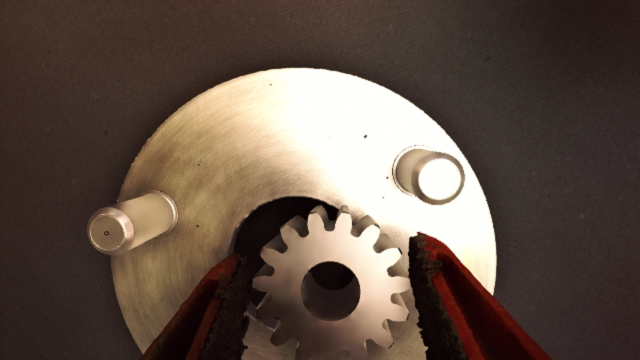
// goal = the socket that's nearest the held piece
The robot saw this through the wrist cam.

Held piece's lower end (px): (332, 267)
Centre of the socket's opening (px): (297, 267)
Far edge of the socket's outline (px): (283, 333)
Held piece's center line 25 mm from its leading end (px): (330, 290)
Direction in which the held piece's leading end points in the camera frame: [0.06, 0.00, 1.00]
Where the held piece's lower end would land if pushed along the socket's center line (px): (333, 261)
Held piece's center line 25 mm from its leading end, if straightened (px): (330, 302)
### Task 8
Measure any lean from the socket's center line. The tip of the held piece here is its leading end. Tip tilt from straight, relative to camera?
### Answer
7° away from the camera.
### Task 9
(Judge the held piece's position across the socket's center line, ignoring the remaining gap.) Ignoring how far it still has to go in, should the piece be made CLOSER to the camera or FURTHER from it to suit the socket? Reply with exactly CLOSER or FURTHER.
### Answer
FURTHER
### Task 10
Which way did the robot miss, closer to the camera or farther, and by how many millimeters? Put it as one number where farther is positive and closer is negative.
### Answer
-5.0 mm
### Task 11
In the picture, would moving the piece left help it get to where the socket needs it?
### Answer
Yes
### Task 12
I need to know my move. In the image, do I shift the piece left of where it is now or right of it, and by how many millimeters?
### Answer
Left of it, 12.1 mm
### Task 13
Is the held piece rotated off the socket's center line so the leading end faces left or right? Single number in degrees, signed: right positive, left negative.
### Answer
1
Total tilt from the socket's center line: 7°
